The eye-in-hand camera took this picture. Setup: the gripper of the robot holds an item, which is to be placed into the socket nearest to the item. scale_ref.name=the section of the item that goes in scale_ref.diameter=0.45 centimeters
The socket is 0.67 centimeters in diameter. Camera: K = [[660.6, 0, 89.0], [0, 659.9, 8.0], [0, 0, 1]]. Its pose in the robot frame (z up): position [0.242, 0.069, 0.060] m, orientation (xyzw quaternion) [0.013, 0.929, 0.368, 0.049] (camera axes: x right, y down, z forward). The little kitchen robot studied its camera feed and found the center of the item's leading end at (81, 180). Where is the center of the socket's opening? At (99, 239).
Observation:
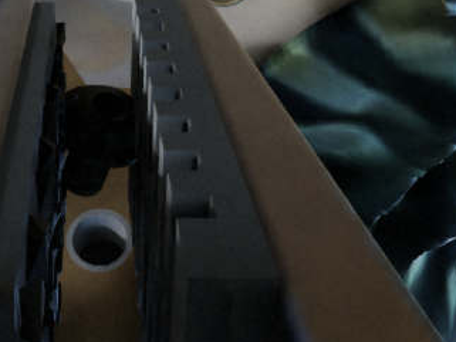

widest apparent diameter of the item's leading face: 44 px
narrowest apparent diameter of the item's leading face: 34 px
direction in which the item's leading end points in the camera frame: [-0.25, 0.78, 0.58]
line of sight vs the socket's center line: 28 degrees
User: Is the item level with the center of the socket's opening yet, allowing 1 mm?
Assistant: no
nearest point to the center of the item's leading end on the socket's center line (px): (92, 166)
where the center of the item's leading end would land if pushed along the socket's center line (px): (90, 252)
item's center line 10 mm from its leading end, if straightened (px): (74, 122)
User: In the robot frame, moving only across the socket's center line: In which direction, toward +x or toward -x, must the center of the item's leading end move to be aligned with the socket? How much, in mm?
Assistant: -x, 1 mm
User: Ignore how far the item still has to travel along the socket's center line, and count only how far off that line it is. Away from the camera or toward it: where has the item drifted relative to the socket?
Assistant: Toward it
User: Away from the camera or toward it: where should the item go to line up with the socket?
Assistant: Away from it
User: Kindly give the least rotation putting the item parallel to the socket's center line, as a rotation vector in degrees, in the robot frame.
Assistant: [-8, 0, 17]
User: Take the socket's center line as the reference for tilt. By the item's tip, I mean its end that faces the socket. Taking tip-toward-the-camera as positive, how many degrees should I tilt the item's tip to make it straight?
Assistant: -5 degrees
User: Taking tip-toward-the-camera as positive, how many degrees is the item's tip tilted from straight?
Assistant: 5 degrees
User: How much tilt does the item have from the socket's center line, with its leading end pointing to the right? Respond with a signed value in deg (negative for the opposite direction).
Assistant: -18
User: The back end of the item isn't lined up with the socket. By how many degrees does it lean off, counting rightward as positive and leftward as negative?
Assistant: +18°
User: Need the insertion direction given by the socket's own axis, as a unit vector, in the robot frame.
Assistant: [0.00, 1.00, 0.00]
